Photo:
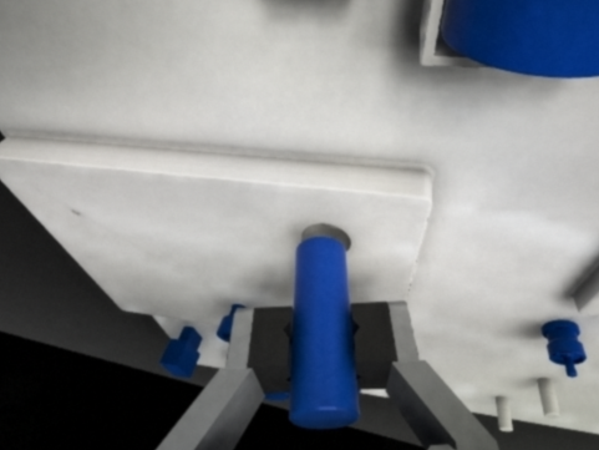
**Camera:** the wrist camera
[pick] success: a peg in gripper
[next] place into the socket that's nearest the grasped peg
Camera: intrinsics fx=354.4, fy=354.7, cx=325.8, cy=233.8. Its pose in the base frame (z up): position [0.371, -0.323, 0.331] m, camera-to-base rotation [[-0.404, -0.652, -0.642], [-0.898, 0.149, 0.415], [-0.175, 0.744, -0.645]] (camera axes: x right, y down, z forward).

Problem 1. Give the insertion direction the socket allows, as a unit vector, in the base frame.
[0.00, 0.00, -1.00]

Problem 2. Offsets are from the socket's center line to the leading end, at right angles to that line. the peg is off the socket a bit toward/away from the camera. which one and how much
toward, 3.2 mm

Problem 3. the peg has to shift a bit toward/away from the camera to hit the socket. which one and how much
away, 3.2 mm

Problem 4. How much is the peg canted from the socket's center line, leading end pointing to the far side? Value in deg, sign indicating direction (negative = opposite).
+3

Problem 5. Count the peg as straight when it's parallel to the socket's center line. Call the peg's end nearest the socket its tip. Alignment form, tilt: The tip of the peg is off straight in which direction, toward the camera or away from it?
The tip is off straight by 3° away from the camera.

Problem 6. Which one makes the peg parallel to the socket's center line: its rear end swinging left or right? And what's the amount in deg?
left, 11 degrees

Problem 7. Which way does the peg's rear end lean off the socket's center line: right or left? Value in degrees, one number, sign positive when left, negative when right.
-11

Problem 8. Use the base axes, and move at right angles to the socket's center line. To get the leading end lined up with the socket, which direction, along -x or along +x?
-x

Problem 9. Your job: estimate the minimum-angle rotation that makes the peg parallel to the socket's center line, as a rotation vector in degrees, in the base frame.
[-11, 4, 0]
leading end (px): [320, 252]
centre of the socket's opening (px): [325, 241]
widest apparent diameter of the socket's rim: 49 px
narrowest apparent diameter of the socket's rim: 31 px
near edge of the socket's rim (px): [329, 224]
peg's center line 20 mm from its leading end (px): [321, 307]
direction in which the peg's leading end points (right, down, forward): [-0.03, -0.74, 0.67]
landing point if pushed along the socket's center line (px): [324, 234]
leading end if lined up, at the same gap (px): [321, 258]
